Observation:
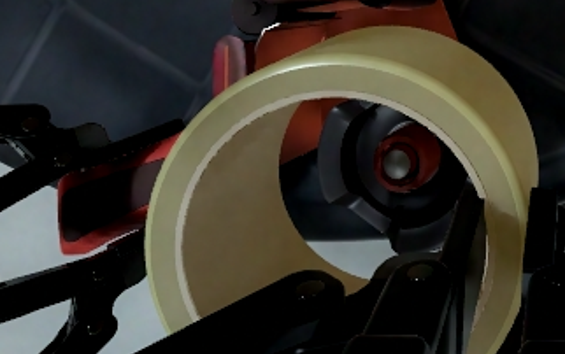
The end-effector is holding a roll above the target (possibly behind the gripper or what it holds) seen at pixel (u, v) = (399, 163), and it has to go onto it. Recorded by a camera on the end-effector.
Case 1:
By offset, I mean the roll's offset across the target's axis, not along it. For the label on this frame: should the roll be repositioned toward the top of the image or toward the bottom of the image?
Bottom

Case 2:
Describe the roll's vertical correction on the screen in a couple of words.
Move it down

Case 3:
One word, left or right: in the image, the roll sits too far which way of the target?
right

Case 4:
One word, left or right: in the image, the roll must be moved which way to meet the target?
left

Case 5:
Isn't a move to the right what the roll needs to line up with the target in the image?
No

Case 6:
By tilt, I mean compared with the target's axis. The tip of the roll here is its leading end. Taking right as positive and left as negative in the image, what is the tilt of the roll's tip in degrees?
-7.3°

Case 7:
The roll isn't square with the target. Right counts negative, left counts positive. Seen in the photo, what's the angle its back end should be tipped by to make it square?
7.3°

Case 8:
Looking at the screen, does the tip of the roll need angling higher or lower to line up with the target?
Lower
